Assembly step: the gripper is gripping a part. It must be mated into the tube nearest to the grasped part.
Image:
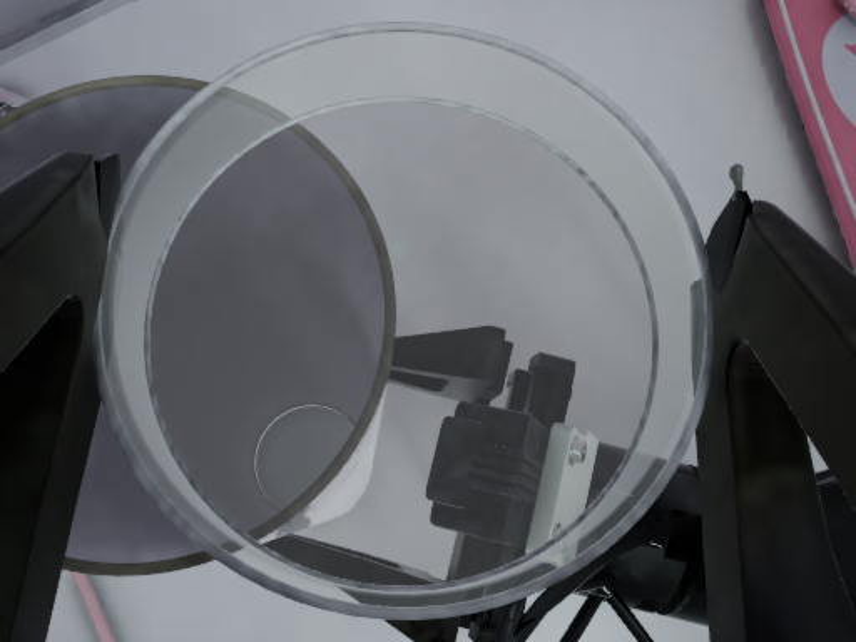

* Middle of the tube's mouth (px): [139, 310]
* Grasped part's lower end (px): [404, 325]
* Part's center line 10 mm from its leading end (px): [407, 300]
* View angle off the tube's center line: 18.5°
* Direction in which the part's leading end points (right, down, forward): [-0.06, 0.28, 0.96]
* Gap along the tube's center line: 8 mm
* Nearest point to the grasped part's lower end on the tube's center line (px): [122, 296]
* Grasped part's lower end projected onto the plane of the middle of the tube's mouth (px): [402, 338]
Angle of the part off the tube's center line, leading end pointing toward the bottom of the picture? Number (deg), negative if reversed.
4.9
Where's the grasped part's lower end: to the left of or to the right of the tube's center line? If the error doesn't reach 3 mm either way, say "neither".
Right
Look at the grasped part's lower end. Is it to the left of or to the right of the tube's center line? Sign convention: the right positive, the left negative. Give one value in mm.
33
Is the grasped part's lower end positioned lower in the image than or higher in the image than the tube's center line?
Lower
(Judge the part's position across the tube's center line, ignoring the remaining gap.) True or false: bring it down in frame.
False
